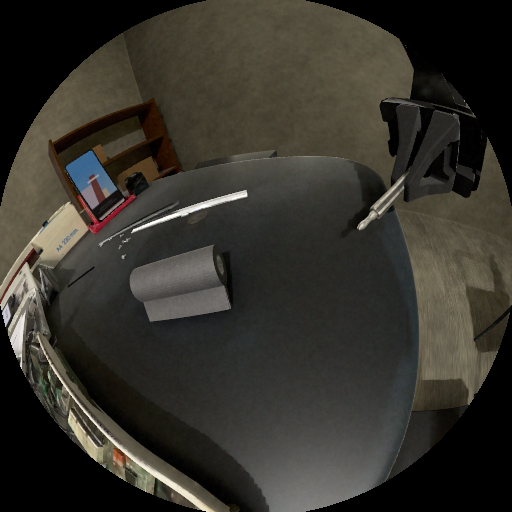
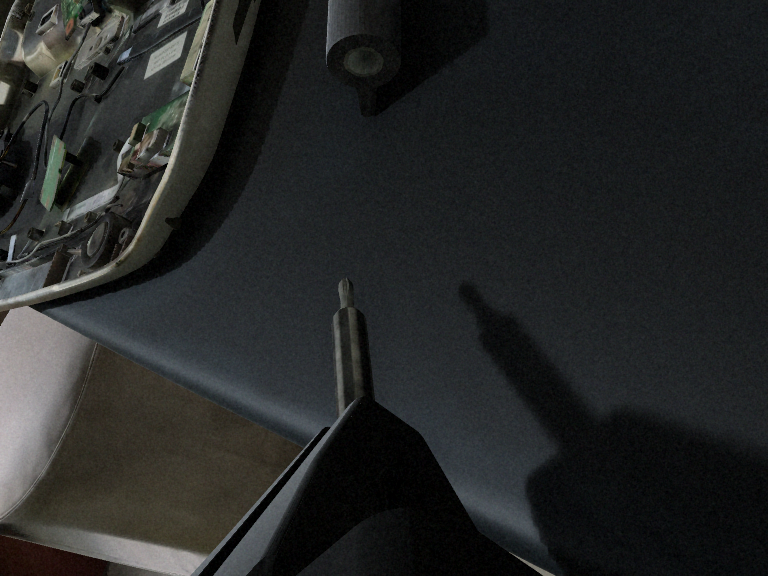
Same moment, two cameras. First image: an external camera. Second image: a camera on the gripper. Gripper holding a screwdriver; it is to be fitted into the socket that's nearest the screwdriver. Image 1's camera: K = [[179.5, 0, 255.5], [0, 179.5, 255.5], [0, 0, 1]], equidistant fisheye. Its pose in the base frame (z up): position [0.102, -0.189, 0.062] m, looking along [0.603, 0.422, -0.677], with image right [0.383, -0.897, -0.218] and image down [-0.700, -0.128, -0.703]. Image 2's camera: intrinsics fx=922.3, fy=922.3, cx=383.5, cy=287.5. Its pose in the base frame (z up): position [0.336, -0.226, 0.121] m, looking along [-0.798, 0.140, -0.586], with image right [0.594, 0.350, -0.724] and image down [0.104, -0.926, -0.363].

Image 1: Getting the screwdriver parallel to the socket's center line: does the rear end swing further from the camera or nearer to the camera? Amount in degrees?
Nearer, 7 deg
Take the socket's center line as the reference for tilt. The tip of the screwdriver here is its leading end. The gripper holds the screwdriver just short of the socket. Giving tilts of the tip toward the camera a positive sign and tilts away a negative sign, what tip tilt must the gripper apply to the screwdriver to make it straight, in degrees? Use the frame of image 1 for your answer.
-7°
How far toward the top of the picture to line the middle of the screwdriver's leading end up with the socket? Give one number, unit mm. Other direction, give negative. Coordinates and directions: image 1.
-0.3
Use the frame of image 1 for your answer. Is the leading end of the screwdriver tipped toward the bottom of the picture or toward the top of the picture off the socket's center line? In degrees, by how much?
Down, 23 deg
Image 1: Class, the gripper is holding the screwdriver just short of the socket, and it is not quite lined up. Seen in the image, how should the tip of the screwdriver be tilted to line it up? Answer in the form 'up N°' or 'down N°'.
up 23°
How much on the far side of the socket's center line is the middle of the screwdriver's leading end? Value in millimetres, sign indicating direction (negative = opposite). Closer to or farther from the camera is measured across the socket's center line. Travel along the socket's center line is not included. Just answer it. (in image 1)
-3.0
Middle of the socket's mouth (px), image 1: [220, 265]
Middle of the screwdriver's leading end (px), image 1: [358, 229]
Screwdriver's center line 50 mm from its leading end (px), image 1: [402, 184]
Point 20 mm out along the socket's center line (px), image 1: [263, 254]
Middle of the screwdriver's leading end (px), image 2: [345, 280]
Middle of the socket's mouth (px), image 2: [363, 62]
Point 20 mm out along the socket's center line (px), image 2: [362, 122]
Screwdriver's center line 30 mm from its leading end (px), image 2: [352, 369]
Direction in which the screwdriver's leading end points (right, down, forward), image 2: [-0.08, -0.57, 0.82]
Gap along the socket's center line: 65.1 mm
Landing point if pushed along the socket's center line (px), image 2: [351, 61]
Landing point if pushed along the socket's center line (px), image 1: [218, 264]
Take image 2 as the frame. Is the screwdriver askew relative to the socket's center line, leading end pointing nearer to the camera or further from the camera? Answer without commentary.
Further
